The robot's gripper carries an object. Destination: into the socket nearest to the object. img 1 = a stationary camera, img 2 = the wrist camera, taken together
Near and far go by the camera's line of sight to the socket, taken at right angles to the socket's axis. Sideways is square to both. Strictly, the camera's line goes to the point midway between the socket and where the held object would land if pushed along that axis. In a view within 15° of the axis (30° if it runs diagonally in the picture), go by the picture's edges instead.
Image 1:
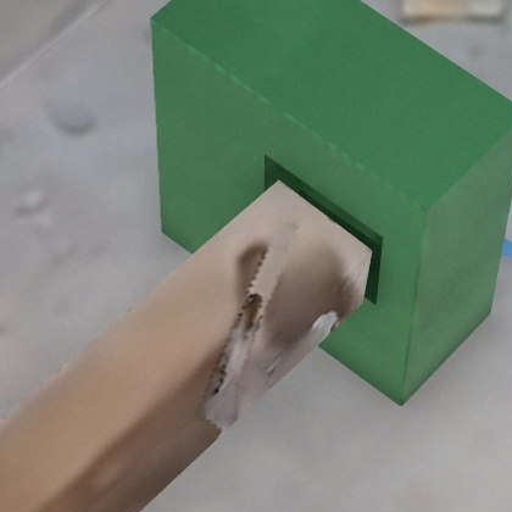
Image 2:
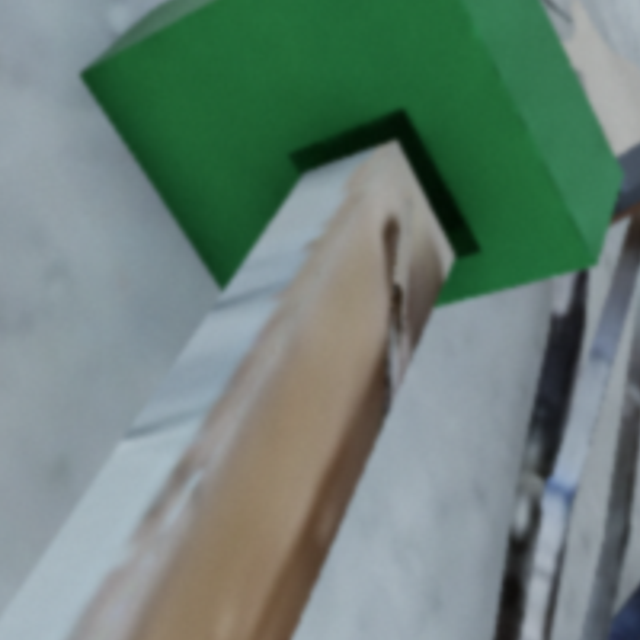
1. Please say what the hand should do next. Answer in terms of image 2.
Tilt the object's rear end 2.9 degrees further from the camera, pivoting on its leading end. Then slide it straight in.
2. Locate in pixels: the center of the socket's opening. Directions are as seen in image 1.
(321, 230)
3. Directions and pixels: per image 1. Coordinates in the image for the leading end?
(322, 240)
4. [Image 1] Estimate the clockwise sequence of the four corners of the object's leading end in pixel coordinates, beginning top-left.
(281, 177), (372, 250), (363, 302), (275, 231)
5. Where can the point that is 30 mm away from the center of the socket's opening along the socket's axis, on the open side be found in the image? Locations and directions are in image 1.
(227, 320)
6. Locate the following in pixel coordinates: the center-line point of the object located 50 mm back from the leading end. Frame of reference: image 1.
(155, 383)
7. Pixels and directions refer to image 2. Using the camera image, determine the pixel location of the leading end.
(380, 213)
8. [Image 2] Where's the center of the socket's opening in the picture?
(383, 202)
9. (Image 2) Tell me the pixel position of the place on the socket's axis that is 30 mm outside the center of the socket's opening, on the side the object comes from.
(332, 292)
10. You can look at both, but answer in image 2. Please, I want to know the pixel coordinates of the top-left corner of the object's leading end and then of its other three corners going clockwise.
(306, 170), (397, 137), (455, 256), (364, 281)
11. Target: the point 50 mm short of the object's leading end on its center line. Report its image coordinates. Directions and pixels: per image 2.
(287, 363)
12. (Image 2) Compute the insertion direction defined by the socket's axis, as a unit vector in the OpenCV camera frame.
[0.42, -0.60, 0.68]
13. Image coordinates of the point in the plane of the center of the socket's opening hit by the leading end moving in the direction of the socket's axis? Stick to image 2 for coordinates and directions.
(381, 210)
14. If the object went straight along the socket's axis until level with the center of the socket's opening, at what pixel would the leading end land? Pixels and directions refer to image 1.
(326, 237)
